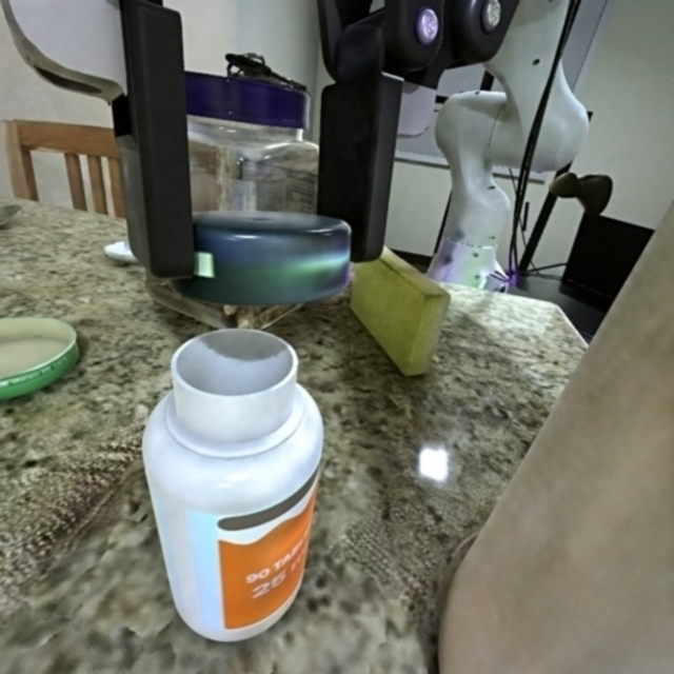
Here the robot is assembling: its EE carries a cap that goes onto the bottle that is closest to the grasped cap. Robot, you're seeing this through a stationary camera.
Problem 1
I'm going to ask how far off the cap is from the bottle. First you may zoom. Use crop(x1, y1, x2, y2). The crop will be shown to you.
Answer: crop(80, 100, 410, 430)
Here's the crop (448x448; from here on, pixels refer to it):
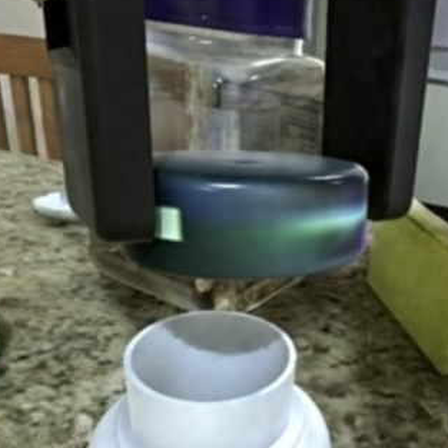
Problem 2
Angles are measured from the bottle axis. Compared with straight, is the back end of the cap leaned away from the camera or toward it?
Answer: Away from the camera
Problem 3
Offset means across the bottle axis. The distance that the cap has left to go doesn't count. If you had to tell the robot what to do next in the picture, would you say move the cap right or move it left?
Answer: I'd say move it left.
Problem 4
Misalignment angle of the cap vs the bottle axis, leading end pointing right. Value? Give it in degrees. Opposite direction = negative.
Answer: 3
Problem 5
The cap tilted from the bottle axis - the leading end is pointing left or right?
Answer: right
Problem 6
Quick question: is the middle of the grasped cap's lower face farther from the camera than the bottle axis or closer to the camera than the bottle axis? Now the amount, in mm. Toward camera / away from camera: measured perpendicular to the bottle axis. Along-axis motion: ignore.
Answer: farther, 0.2 mm
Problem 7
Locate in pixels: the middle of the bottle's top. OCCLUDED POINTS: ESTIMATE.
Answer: (213, 351)
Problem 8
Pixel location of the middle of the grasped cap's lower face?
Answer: (248, 243)
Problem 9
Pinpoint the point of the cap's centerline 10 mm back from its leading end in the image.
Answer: (245, 183)
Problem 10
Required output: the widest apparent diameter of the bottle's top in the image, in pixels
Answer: 173 px
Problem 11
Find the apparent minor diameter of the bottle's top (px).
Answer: 96 px
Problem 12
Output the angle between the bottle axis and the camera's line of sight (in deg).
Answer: 55 deg
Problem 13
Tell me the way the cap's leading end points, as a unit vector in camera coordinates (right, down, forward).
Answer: [-0.05, 0.92, 0.40]
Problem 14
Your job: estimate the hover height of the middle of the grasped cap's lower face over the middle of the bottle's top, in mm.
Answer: 22.4 mm
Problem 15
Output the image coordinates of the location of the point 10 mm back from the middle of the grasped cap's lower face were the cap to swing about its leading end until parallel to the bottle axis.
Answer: (249, 185)
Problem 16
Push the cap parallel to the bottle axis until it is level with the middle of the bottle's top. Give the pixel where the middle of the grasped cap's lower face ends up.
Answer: (245, 350)
